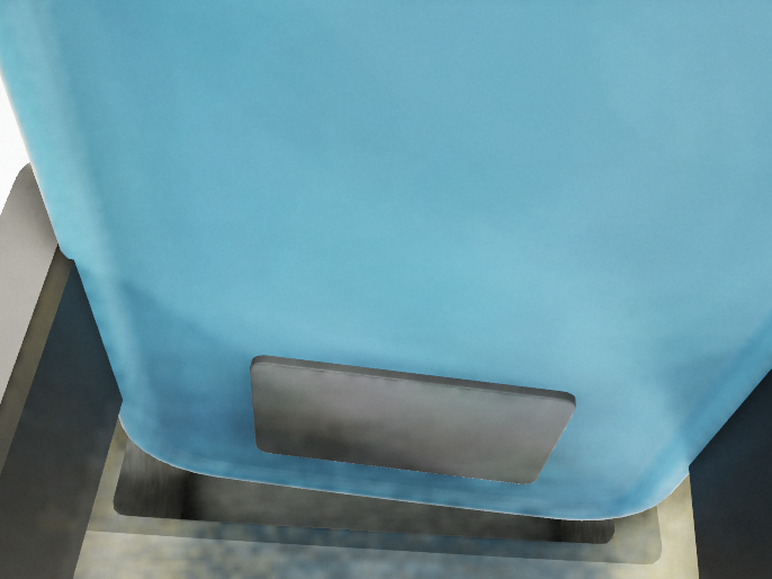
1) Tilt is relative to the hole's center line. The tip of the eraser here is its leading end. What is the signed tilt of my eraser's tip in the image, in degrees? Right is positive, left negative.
-5°

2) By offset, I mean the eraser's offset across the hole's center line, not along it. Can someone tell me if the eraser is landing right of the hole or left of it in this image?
It's landing right of it.

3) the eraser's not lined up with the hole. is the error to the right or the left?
to the right

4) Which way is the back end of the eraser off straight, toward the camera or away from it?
Toward the camera, by 2°.

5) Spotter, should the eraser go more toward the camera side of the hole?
Yes

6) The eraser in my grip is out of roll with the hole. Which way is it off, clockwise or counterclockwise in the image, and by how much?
Clockwise, by 2°.

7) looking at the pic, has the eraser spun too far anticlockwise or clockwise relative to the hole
clockwise
